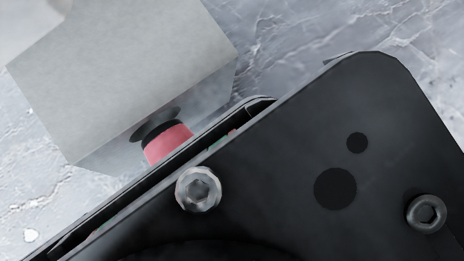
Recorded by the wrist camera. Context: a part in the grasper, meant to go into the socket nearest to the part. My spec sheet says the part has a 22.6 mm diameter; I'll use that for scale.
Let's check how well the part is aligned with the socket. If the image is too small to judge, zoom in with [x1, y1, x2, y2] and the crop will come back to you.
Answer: [110, 90, 210, 190]
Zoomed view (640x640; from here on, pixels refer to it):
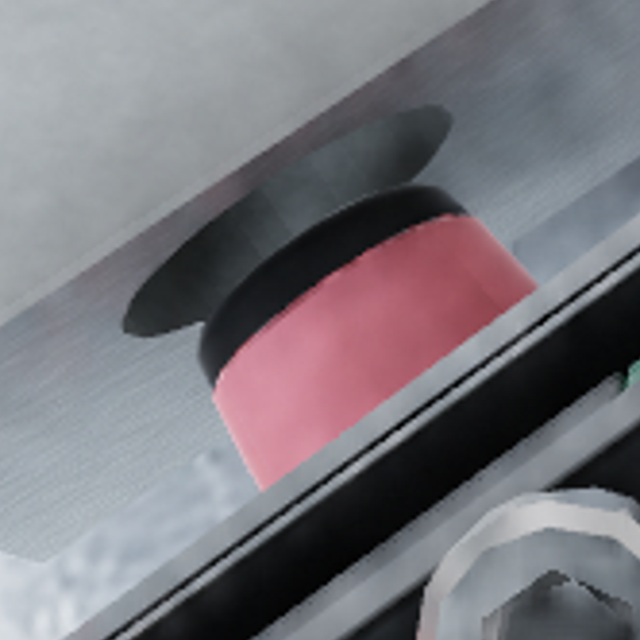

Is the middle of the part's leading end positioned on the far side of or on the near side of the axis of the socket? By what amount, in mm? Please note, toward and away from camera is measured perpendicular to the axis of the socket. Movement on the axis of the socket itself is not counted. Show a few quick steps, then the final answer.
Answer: Leading end at (306, 251), socket at (291, 223)
Gap along the axis ≈ 2.5 mm
Pushed straight in, it lands at (283, 218)
Its miss has a component of 7.8 px to the near side
Scale that way ≈ 3.82 px/mm
Offset = 7.8 / 3.82 = 2.0 mm
Final answer: 2.0 mm to the near side

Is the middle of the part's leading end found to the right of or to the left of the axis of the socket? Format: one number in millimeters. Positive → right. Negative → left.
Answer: -0.2

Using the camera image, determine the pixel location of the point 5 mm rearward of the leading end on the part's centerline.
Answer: (352, 317)

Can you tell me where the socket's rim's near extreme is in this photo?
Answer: (263, 182)

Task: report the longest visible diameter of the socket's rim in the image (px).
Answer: 394

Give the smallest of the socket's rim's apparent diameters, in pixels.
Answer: 92

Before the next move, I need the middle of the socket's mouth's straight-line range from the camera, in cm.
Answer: 16.2 cm

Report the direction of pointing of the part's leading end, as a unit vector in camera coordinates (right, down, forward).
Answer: [-0.59, -0.80, 0.12]
